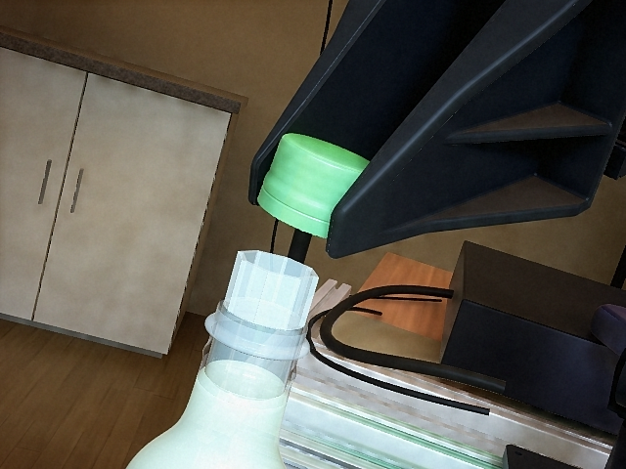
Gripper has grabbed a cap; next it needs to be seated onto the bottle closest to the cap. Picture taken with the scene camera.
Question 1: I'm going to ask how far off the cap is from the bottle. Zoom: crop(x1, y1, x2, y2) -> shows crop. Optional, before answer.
crop(160, 60, 420, 320)
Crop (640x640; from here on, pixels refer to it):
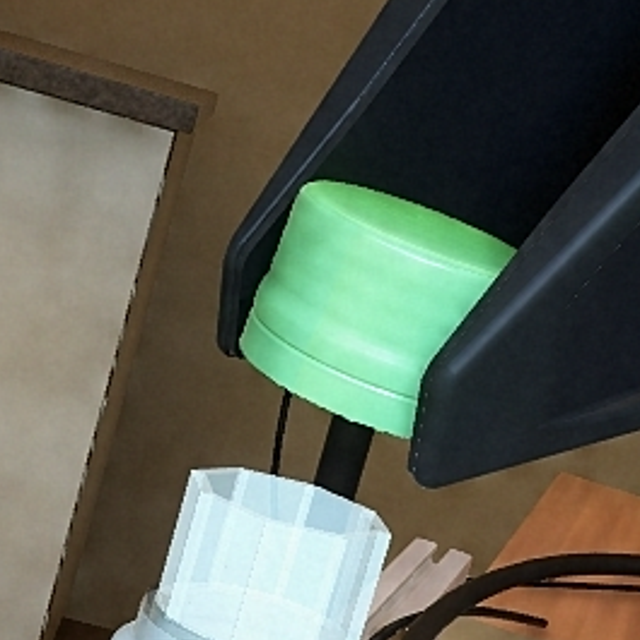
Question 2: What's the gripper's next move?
Tilt the cap's top 5° left and 6° away from the camera, pivoting on its bottom. Move the cap 3.9 mm left. Then push it straight on.
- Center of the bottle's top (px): [290, 502]
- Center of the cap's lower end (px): [365, 387]
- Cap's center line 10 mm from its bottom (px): [403, 292]
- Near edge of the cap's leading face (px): [355, 423]
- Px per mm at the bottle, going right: 10.3
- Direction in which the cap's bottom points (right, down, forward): [-0.35, 0.89, 0.28]
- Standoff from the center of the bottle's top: 13.2 mm
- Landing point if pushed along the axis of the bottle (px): [328, 515]
